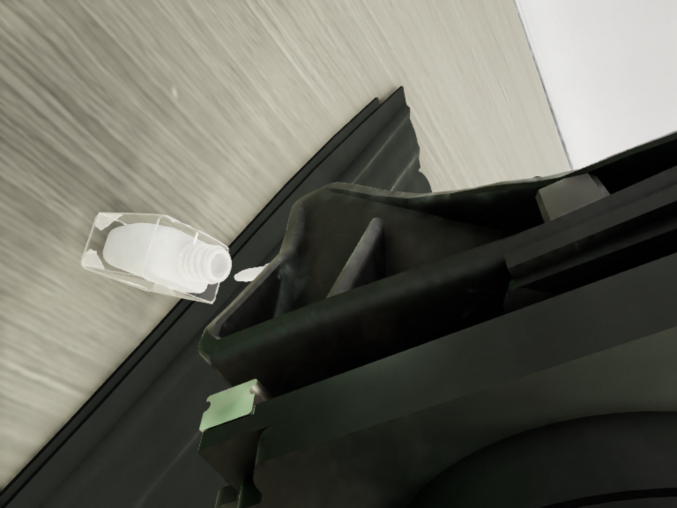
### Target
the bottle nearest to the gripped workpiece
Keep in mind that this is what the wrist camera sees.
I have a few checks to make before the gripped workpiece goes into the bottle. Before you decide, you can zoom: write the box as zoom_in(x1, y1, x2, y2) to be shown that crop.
zoom_in(200, 230, 300, 330)
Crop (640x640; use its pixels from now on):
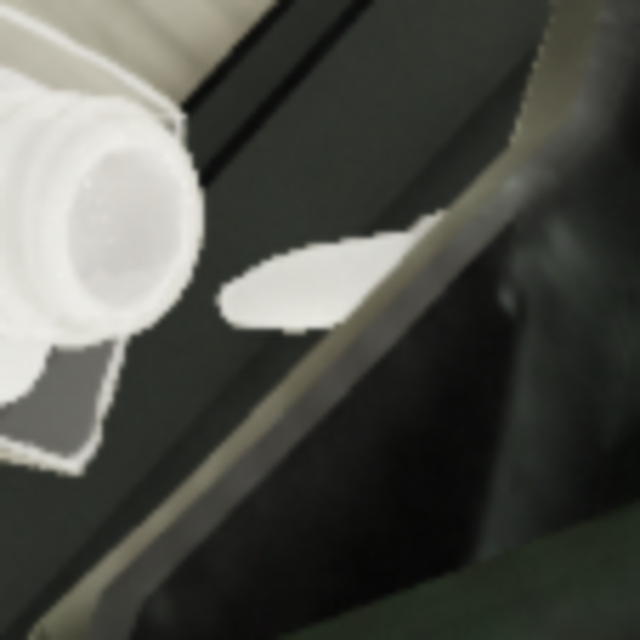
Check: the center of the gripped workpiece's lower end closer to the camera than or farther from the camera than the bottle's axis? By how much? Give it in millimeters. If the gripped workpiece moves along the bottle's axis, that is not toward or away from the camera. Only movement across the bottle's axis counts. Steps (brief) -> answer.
Leading end at (236, 304), bottle at (128, 226)
Gap along the axis ≈ 4.3 mm
Pushed straight in, it lands at (169, 295)
Its miss has a component of 49.8 px farther from the camera
Scale that way ≈ 15.13 px/mm
Offset = 49.8 / 15.13 = 3.3 mm
Answer: 3.3 mm farther
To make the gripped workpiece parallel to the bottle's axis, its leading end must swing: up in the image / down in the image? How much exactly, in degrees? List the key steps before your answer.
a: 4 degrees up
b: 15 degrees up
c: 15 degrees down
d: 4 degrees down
Leading end at (236, 304)
10 mm back along its center line: (404, 268)
If it were straight, that would be at (399, 326)
The difference has a component of 57.6 px up in the image
At about 22.23 px/mm, that's 57.6 / 22.23 = 2.6 mm
Its tail end leans asin(2.6 / 10) = 15° that way, so its leading end points down in the image
Answer: b
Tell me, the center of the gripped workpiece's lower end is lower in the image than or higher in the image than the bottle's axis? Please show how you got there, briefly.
Leading end at (236, 304), bottle at (128, 226)
Gap along the axis ≈ 4.3 mm
Pushed straight in, it lands at (169, 295)
Its miss has a component of 62.7 px down in the image
Scale that way ≈ 21.51 px/mm
Offset = 62.7 / 21.51 = 2.9 mm
Answer: Lower
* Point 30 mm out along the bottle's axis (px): (639, 290)
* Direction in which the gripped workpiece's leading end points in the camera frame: [-0.84, 0.18, 0.52]
